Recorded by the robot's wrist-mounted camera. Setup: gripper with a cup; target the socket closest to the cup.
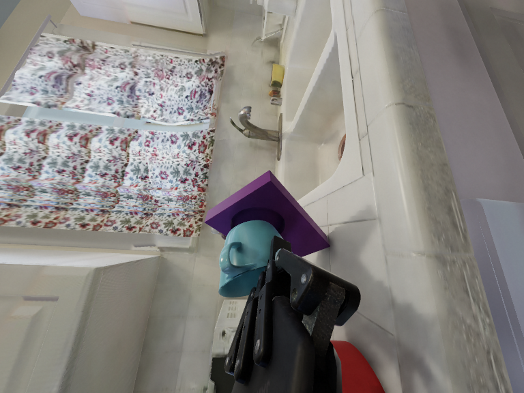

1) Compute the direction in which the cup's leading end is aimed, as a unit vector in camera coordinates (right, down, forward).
[-0.26, -0.72, 0.65]
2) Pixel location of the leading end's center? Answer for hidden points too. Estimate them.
[250, 233]
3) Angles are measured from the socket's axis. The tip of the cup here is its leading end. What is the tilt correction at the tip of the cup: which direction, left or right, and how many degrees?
Right, 14°
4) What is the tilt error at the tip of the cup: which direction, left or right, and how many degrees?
Left, 14°
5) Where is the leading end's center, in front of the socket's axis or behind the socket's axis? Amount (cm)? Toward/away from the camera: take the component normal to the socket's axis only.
Hard to tell from this view: somewhere between 0.6 cm in front and 0.5 cm behind. A closer look or another angle would help.
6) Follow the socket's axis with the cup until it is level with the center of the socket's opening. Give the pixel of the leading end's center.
[250, 226]
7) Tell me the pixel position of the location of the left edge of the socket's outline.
[230, 226]
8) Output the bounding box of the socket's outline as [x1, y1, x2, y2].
[230, 207, 285, 241]
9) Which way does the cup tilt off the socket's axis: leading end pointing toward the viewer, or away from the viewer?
toward
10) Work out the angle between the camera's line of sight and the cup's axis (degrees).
61°
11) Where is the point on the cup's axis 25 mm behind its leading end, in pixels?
[254, 249]
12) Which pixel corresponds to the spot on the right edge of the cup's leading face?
[272, 228]
